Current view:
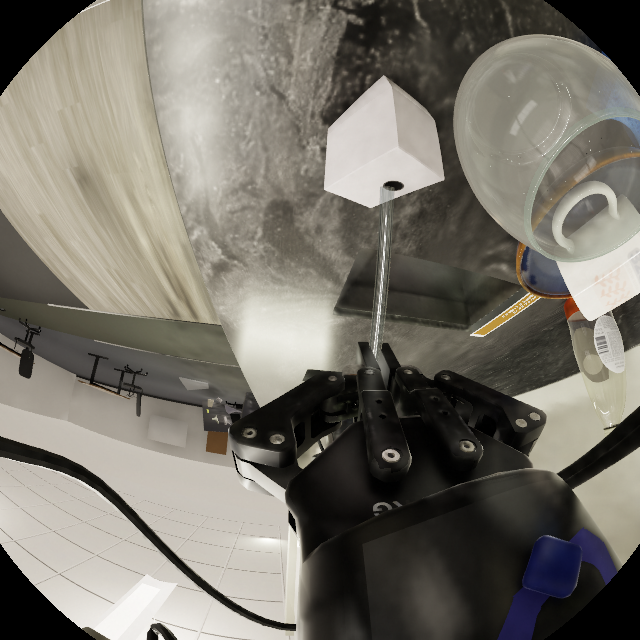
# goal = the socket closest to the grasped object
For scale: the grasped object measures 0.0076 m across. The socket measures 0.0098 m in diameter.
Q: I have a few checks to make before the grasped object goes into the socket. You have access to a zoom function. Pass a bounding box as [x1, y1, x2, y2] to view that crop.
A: [340, 140, 440, 240]
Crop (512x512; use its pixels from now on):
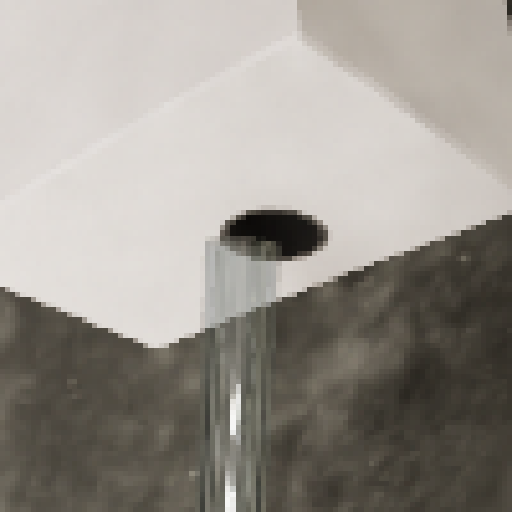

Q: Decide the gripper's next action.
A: Tilt the grasped object's tail end 4° right and 23° toward the camera, pivoting on its leading end. Move the grasped object 3.3 mm right and 5.4 mm away from the camera. Then slide it straight in.

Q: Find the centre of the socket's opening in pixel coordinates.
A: (274, 235)

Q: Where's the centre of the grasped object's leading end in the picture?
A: (242, 240)

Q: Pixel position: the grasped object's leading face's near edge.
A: (240, 235)

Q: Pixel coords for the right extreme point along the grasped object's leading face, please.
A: (279, 243)

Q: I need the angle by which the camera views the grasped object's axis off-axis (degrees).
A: 83

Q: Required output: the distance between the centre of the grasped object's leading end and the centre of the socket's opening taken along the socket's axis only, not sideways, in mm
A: 3.8

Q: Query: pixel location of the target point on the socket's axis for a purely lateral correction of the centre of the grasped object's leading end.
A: (275, 266)

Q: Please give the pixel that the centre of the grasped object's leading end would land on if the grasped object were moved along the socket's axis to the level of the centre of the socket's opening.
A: (241, 209)
